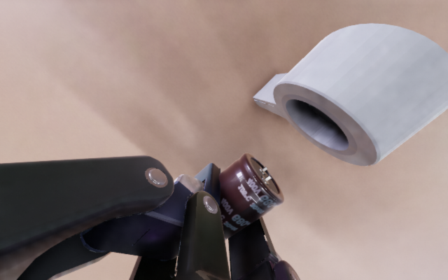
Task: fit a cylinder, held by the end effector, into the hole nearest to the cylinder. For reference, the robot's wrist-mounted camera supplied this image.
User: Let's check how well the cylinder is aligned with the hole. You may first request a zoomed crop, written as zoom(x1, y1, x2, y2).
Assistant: zoom(180, 60, 390, 270)
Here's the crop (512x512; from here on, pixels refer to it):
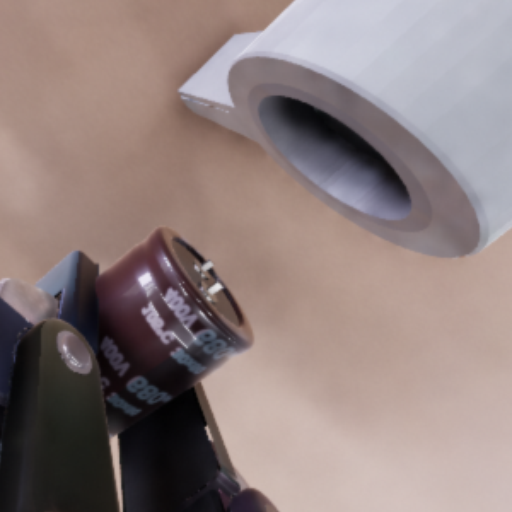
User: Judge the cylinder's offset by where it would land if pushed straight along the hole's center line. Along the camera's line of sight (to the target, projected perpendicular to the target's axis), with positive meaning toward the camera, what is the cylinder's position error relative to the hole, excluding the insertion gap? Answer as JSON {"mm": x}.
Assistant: {"mm": -7}
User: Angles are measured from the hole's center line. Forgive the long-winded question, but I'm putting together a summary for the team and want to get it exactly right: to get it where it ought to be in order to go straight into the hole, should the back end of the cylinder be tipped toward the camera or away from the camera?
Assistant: Toward
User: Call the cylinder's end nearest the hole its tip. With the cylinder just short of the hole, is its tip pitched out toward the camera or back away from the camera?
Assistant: Out toward the camera
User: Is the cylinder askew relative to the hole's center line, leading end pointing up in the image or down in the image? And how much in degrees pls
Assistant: 4 degrees down
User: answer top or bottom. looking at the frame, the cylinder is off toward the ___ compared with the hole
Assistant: bottom
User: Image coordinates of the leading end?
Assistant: (215, 271)
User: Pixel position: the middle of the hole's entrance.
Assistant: (323, 157)
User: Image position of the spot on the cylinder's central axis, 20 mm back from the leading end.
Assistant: (146, 323)
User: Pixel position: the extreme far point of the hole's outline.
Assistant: (305, 175)
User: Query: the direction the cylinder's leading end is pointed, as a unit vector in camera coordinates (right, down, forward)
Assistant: [0.71, -0.65, -0.27]
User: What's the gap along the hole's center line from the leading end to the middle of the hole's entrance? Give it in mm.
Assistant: 29 mm
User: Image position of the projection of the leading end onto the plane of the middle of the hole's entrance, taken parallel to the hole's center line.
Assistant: (325, 176)
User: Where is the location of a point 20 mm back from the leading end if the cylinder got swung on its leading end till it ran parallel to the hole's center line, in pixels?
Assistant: (147, 331)
